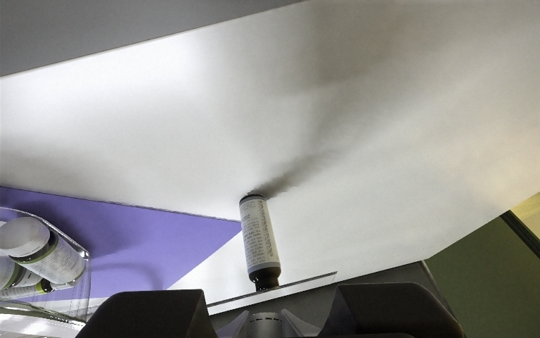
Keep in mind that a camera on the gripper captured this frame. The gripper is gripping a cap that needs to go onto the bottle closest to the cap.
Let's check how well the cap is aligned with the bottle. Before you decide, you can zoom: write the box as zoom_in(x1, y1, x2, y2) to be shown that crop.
zoom_in(210, 238, 310, 338)
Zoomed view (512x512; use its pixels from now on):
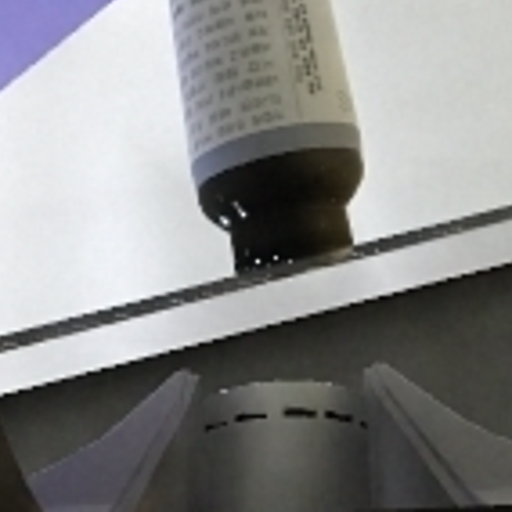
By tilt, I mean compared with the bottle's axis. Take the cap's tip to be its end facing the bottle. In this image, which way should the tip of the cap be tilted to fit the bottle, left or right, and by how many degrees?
Left, 9.2 degrees
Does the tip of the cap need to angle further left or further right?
Further left
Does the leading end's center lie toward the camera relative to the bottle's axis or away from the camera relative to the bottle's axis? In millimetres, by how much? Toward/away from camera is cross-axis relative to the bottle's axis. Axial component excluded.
Hard to tell from this view: probably between 2 mm toward and 9 mm away. A closer look or another angle would help.
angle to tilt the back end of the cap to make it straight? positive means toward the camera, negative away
-10.2°
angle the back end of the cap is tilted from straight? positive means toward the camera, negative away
+10.2°
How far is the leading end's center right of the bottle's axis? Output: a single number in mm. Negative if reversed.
-5
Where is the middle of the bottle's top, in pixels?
[295, 261]
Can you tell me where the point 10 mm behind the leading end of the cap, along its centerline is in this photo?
[284, 505]
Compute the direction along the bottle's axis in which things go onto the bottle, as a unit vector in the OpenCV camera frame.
[-0.20, -0.77, 0.60]
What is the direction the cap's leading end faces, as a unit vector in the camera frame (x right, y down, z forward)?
[-0.03, -0.67, 0.74]
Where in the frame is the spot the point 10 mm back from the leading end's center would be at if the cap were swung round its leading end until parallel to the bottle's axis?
[298, 505]
